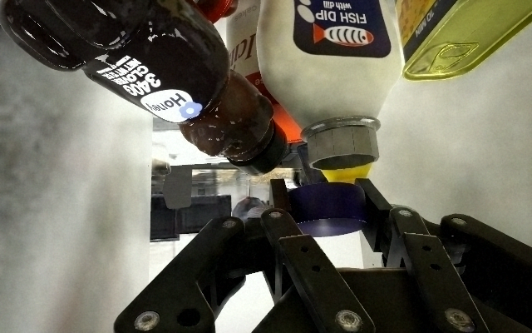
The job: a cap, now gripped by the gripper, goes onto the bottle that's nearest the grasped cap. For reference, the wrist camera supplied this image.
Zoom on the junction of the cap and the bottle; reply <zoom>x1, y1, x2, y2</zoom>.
<zoom>200, 90, 430, 320</zoom>
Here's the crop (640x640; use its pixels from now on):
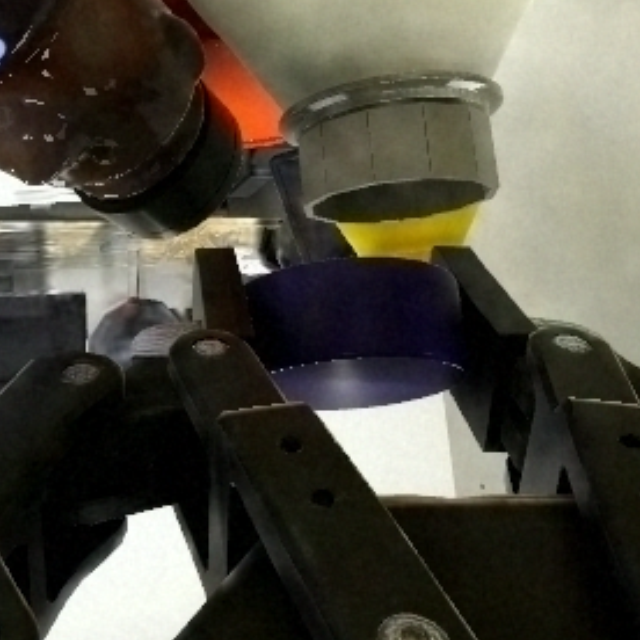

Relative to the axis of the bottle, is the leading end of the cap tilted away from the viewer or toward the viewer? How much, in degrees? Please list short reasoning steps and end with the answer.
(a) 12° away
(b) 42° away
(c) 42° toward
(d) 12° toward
If it were straight, the cap would be seen about 83° from end-on
It's seen about 71° from end-on
Its rear end leans 83 - 71 = 12° toward the viewer, so its leading end points away from the viewer
=> a

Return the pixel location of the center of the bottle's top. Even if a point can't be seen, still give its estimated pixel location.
(398, 203)

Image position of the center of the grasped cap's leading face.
(340, 295)

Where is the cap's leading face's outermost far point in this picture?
(348, 327)

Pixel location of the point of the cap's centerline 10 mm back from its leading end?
(346, 348)

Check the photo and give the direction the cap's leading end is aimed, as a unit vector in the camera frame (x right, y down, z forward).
[-0.02, -0.91, 0.42]

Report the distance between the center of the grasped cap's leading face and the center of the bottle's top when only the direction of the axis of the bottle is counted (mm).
16.1 mm

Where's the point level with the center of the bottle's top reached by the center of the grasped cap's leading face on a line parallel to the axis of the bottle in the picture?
(332, 209)

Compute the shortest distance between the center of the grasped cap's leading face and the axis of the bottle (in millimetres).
12.0 mm
